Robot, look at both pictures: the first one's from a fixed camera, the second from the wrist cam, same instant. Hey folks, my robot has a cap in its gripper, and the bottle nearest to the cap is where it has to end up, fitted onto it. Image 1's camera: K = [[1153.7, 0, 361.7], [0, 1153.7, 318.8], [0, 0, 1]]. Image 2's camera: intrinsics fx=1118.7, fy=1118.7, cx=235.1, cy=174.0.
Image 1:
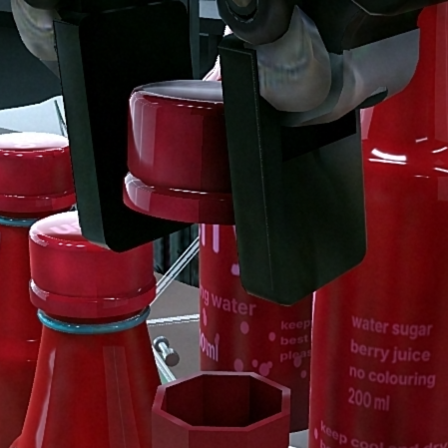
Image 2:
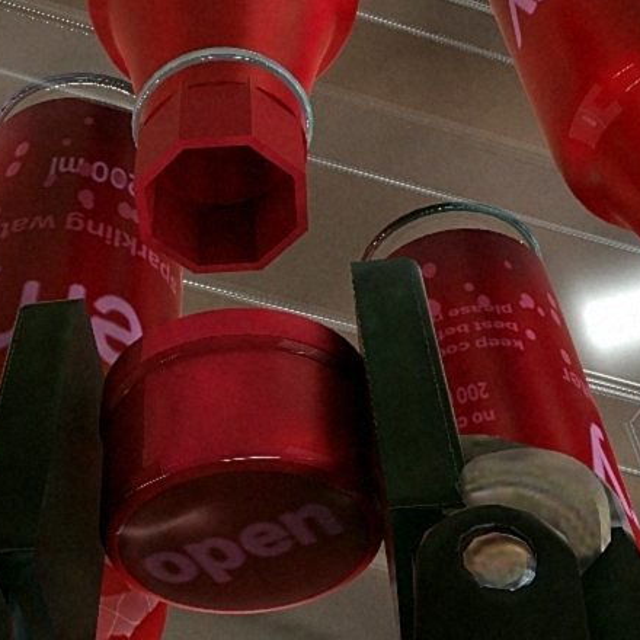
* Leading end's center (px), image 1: (218,203)
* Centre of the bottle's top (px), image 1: (222,399)
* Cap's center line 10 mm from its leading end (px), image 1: (220,139)
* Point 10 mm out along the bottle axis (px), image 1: (222,344)
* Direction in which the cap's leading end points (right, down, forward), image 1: [-0.07, 0.95, 0.30]
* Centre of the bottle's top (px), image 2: (221,207)
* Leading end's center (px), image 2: (237,400)
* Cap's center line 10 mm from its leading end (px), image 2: (241,480)
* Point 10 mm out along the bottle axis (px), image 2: (221,257)
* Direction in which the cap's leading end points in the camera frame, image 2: [-0.04, -0.64, 0.76]
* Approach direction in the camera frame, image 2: [-0.01, -0.59, 0.81]
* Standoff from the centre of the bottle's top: 33 mm
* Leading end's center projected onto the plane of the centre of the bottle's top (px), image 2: (235,209)
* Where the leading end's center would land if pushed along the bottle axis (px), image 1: (218,395)
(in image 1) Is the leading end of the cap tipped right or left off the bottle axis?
Left
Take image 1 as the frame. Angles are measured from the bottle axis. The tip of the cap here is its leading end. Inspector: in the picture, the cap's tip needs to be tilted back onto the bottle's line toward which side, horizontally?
Right
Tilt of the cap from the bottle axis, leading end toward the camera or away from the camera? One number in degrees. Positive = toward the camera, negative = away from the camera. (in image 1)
4
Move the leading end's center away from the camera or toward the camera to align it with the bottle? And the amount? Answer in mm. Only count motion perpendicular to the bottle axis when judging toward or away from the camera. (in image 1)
2 mm toward
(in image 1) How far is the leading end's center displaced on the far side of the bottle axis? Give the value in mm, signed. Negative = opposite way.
2
